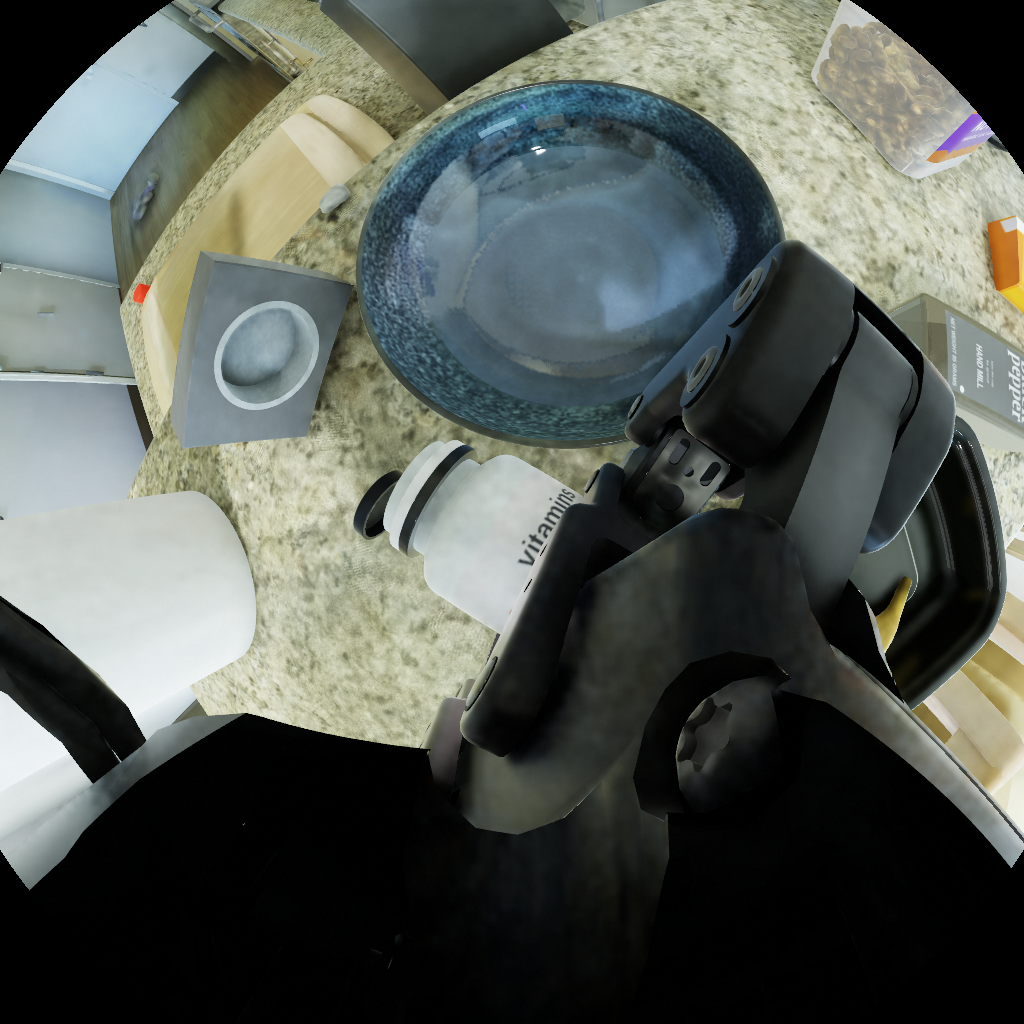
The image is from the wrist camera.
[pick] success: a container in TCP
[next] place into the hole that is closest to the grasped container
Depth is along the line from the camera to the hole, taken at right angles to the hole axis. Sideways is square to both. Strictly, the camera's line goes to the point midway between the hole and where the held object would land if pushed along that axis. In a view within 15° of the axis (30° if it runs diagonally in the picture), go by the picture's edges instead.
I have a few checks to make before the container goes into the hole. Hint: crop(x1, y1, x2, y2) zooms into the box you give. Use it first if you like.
crop(120, 210, 630, 720)
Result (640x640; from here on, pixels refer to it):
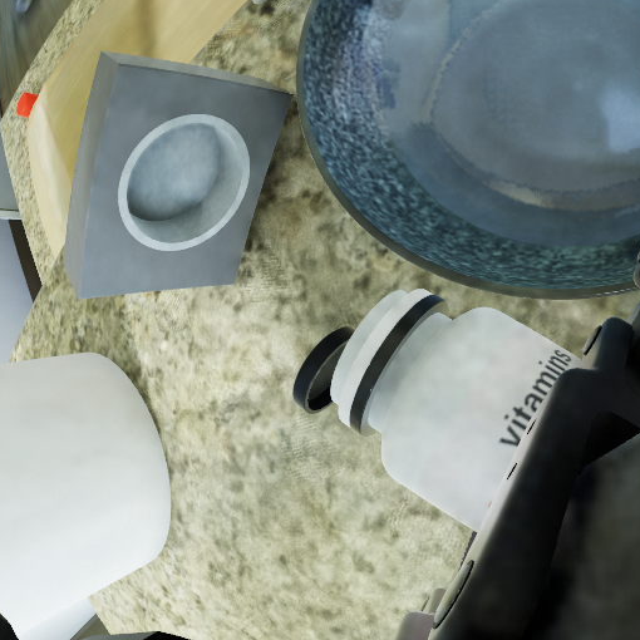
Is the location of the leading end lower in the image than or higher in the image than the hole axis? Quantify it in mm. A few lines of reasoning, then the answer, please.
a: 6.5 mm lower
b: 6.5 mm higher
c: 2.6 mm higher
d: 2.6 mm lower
Leading end at (370, 347), hole at (186, 184)
Gap along the axis ≈ 122.0 mm
Pushed straight in, it lands at (189, 178)
Its miss has a component of 6.6 px up in the image
Scale that way ≈ 2.5 px/mm
Offset = 6.6 / 2.5 = 2.6 mm
=> c
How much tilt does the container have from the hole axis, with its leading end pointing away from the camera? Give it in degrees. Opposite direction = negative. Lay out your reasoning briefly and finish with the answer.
If it were straight, the container would be seen about 57° from end-on
It's seen about 72° from end-on
Its rear end leans 72 - 57 = 15° away from the camera, so its leading end points toward the camera
=> -15
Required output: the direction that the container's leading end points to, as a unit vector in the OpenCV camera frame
[-0.85, -0.52, 0.08]
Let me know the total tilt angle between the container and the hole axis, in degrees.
17°
